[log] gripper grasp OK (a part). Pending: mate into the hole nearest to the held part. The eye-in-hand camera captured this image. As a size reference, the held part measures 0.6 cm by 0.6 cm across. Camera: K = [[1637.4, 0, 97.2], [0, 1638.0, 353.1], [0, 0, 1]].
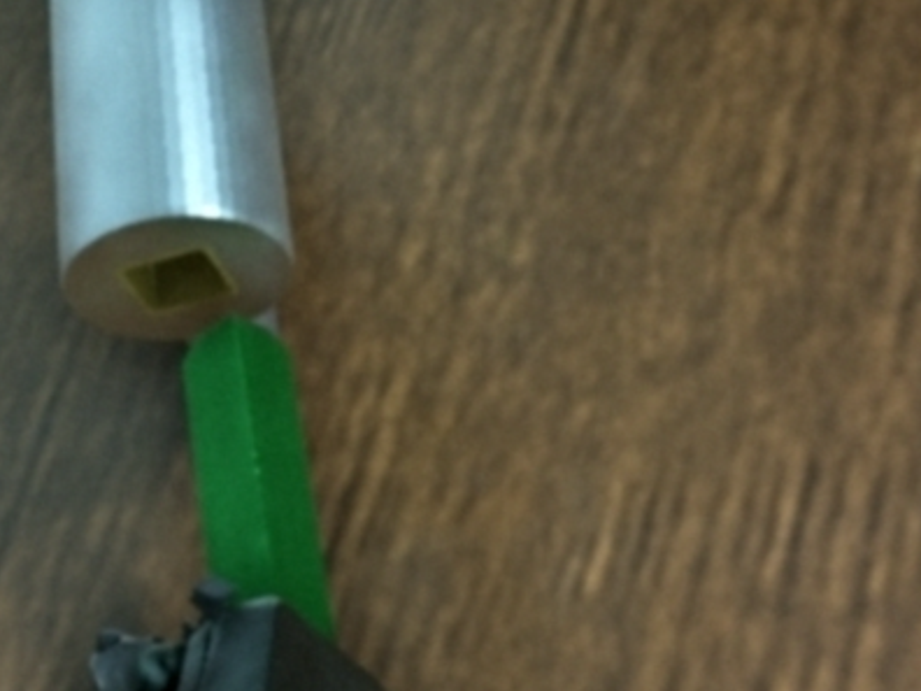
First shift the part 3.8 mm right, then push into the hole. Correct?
No. That move goes the wrong way. Swing the part's back end 2.3° left, pivoting on its leading end. Turn it 27.3° clockwise, as seen from its back end. Shift the part 3.8 mm left. Then push it straight in.
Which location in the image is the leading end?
x=231, y=330
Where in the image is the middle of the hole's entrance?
x=177, y=281
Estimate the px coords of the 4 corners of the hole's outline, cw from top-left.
x=120, y=271, x=202, y=248, x=233, y=291, x=153, y=312
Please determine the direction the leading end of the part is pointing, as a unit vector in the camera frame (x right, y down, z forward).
[-0.08, -0.86, 0.50]
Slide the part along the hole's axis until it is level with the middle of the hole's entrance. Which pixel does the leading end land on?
x=226, y=275
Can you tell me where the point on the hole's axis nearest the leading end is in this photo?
x=181, y=336
